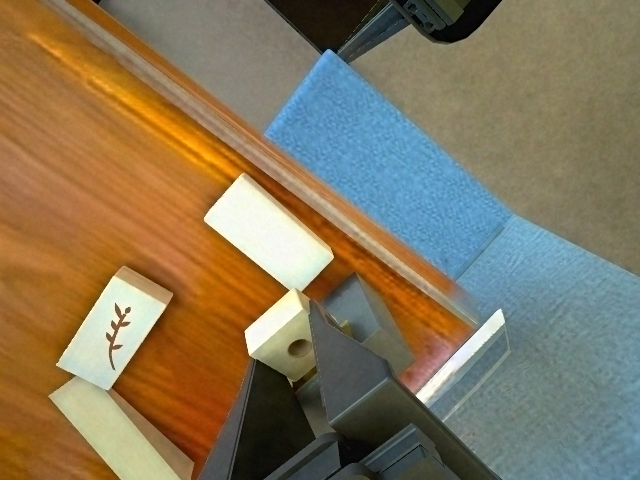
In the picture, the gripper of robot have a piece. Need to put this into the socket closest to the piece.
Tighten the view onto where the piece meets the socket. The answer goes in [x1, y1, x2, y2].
[240, 230, 400, 390]
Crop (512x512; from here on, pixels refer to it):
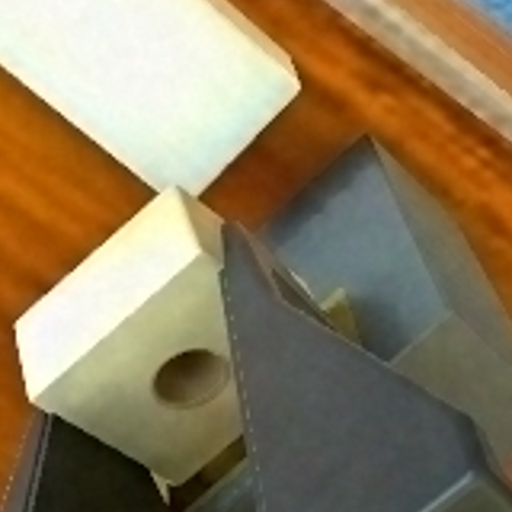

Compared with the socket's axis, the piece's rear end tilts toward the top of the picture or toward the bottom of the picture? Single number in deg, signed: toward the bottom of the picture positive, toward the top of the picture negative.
+6

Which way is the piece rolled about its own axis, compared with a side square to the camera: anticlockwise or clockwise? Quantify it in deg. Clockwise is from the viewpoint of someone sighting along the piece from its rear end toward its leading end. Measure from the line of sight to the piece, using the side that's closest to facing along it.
clockwise, 26 degrees

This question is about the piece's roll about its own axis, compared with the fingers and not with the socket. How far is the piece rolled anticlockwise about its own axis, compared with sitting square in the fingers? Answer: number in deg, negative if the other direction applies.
+1

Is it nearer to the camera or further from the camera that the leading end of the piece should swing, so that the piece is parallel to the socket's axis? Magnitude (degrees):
nearer, 16 degrees

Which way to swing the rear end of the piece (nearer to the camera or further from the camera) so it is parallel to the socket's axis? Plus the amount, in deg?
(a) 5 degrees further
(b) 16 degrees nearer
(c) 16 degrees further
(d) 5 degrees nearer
c

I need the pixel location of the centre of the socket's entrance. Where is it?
(249, 413)

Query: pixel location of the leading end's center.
(244, 384)

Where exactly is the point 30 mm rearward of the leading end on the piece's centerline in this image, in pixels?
(101, 288)

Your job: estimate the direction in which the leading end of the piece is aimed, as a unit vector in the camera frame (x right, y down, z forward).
[0.62, 0.56, 0.55]

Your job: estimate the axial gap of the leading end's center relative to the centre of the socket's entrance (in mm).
3 mm

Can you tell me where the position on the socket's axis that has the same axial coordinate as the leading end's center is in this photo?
(232, 398)

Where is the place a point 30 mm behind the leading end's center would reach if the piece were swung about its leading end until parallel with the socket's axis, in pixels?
(93, 251)

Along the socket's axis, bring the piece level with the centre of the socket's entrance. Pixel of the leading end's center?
(261, 399)

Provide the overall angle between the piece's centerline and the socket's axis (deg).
17 degrees
